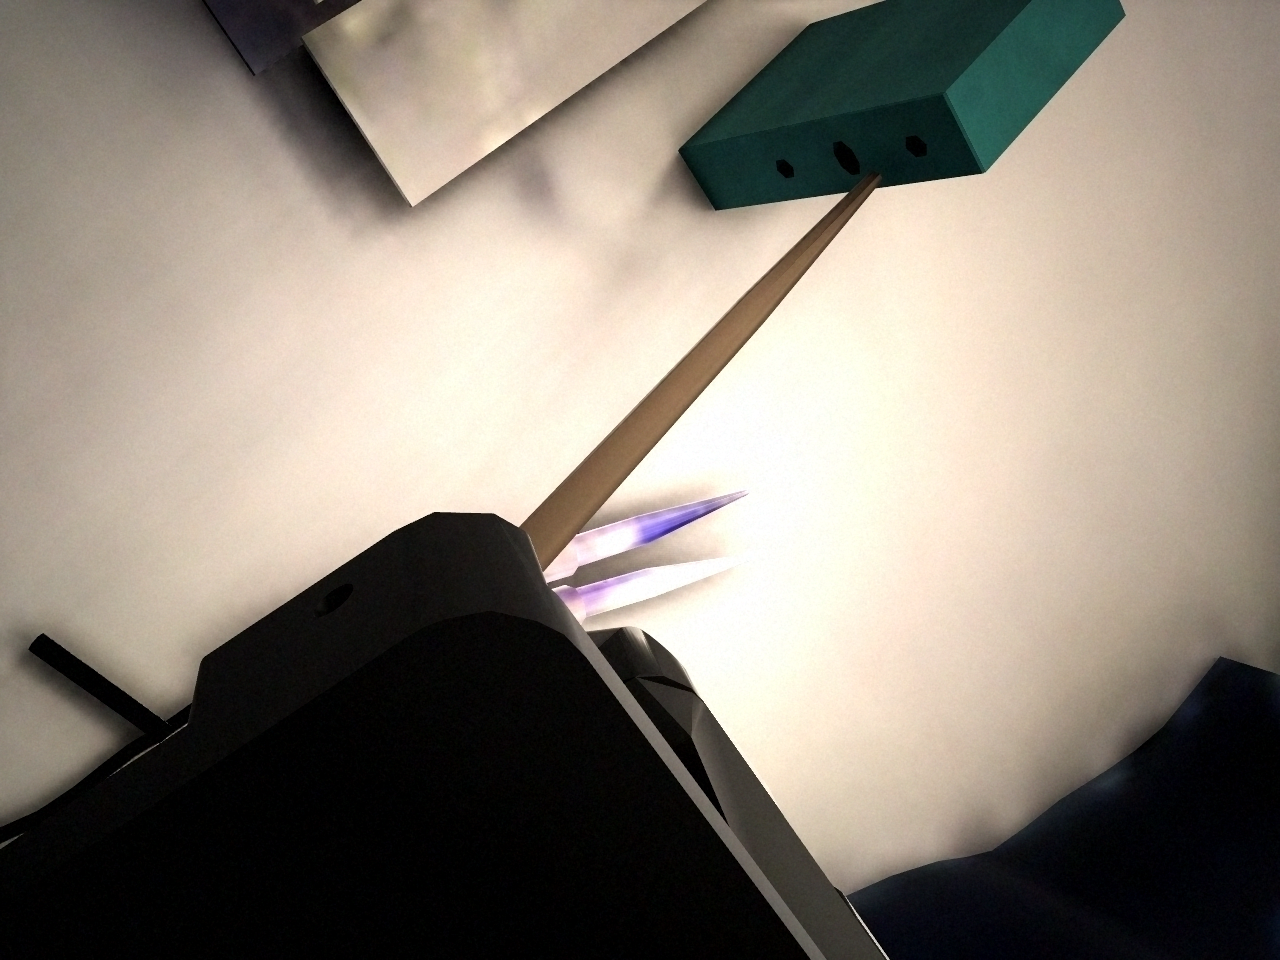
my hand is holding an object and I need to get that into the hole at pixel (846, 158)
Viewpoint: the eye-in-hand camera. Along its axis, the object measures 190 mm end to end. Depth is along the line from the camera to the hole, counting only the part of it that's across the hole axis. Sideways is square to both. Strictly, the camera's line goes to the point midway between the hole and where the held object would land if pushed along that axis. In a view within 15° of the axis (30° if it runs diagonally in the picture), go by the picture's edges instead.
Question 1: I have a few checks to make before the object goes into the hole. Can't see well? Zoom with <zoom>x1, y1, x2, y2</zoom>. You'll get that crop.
<zoom>760, 100, 1010, 350</zoom>
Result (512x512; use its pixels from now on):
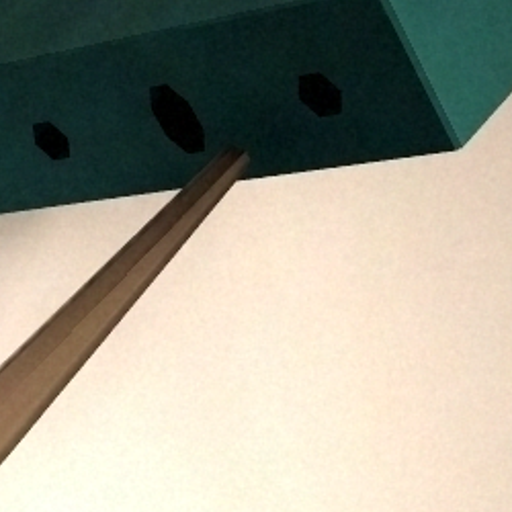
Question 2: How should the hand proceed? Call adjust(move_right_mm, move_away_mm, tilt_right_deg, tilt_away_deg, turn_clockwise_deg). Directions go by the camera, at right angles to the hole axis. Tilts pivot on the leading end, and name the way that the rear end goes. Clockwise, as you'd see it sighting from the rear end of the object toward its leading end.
adjust(-5.8, 6.4, 0, 1, 0)
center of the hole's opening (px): (177, 119)
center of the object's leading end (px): (235, 158)
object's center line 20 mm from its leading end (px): (96, 309)
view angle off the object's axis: 52°
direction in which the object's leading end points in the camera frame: [0.62, -0.69, 0.37]
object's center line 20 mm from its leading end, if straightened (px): (92, 310)
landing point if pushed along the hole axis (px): (259, 132)
